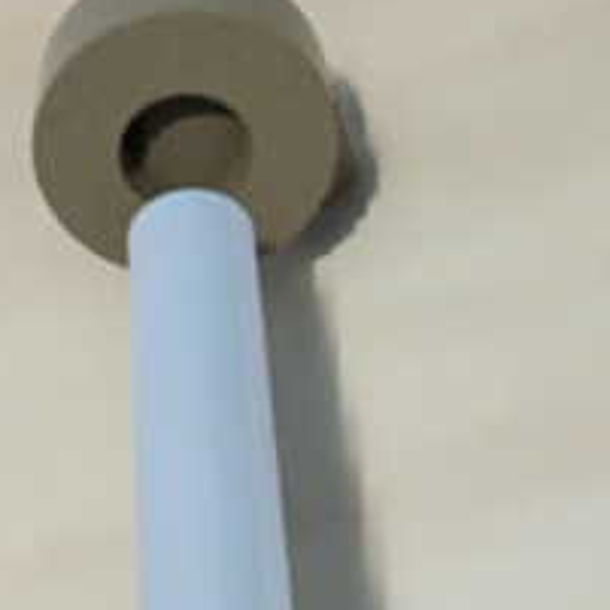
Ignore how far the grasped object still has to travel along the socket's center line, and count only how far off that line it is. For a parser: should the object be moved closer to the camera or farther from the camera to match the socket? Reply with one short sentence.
It should be moved farther from the camera.
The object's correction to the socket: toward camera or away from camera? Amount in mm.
Away from camera, 2.8 mm.
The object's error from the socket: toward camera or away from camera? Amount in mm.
Toward camera, 2.8 mm.
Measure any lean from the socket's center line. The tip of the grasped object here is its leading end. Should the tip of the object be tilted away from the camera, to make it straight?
Yes
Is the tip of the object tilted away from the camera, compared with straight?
No
